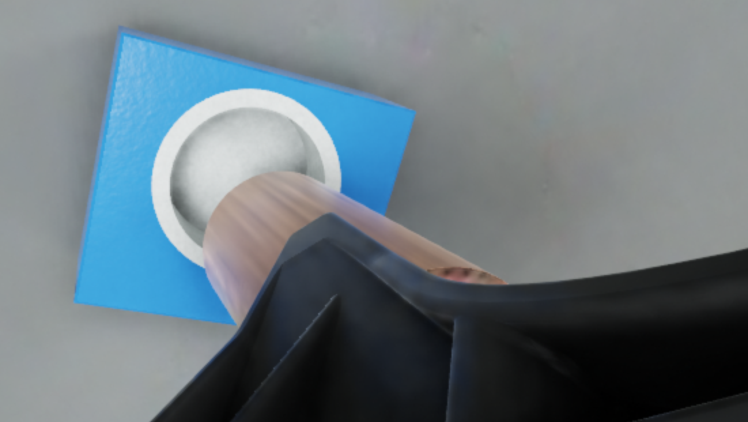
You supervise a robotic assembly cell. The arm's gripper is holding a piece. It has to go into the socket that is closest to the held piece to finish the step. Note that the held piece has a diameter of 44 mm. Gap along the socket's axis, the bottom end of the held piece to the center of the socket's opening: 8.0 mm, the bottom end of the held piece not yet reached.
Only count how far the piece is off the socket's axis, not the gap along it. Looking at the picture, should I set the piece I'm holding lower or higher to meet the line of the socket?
higher
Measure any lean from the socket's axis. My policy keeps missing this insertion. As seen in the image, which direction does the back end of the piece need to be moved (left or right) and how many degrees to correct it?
Left, 4 degrees
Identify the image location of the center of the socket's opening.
[249, 187]
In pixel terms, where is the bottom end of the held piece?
[278, 247]
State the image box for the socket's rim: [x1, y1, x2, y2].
[169, 107, 325, 261]
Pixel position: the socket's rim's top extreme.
[246, 107]
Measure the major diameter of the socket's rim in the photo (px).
157 px
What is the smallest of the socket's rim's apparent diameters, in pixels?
151 px
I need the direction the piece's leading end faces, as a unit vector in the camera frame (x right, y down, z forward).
[-0.33, -0.30, 0.89]
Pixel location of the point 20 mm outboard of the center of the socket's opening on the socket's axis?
[263, 205]
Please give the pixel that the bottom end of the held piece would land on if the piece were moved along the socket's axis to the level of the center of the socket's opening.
[272, 238]
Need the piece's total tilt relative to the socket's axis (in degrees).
5°
